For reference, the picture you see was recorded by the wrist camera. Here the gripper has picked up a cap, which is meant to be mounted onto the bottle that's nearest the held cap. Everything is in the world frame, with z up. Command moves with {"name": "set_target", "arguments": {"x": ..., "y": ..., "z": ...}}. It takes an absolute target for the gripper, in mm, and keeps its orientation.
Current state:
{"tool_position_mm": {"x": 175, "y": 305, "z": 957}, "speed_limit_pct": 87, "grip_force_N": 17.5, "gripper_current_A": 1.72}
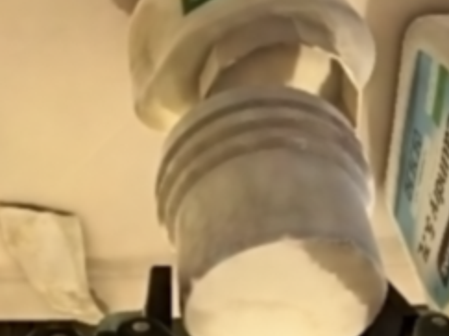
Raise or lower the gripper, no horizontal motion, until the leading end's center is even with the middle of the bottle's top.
{"name": "set_target", "arguments": {"x": 175, "y": 305, "z": 931}}
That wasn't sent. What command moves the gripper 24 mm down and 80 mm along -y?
{"name": "set_target", "arguments": {"x": 175, "y": 225, "z": 933}}
